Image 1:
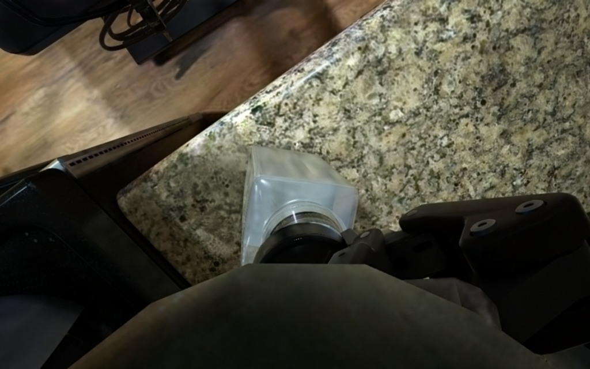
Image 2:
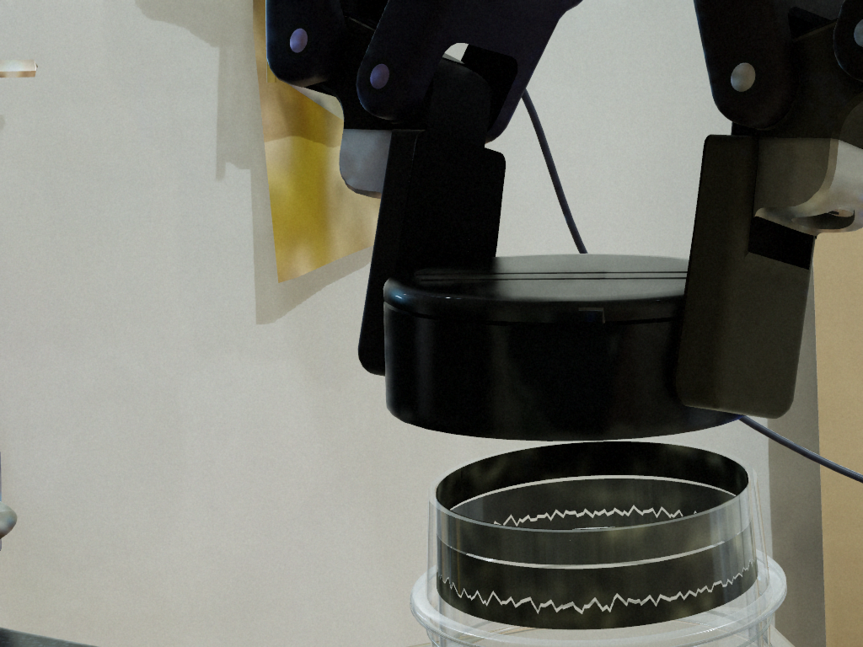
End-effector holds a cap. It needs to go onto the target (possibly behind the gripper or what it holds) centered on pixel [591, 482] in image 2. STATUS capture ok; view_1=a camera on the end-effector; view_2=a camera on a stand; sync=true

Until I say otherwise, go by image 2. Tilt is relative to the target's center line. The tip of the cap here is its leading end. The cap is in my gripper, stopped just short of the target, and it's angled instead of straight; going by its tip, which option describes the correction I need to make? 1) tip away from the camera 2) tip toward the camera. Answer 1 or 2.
1
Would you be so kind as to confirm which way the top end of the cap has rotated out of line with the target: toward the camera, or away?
Away
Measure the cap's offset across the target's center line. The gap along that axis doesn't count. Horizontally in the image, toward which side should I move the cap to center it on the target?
The right.
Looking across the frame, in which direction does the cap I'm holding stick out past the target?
To the left.
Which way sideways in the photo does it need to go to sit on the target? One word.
right
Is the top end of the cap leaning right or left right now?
Right
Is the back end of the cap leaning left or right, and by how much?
Right, 3°
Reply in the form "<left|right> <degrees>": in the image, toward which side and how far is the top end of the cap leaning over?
right 3
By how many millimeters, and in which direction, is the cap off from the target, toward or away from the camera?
4.9 mm away from the camera
